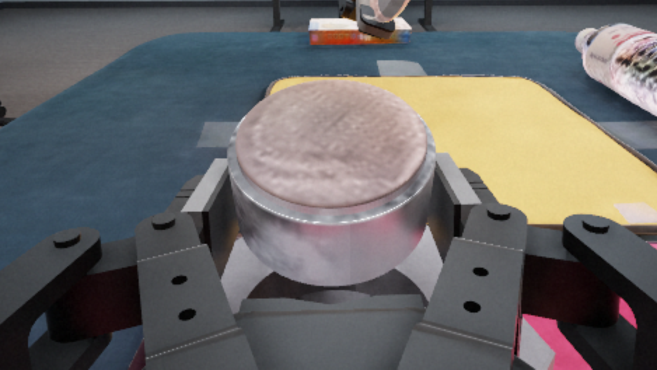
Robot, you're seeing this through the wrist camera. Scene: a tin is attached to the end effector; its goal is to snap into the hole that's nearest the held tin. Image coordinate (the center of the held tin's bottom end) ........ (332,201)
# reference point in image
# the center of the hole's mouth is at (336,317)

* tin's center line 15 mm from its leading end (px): (332,165)
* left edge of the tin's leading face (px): (238,202)
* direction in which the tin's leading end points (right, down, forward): [0.01, 0.84, 0.54]
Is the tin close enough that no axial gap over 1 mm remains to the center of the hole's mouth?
no
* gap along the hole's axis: 39 mm
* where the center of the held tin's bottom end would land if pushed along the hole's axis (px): (333,305)
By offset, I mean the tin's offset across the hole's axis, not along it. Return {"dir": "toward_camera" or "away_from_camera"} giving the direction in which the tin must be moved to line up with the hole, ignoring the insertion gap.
{"dir": "toward_camera"}
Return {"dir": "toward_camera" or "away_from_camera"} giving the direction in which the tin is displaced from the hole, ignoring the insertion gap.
{"dir": "away_from_camera"}
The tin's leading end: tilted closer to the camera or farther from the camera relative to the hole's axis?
farther
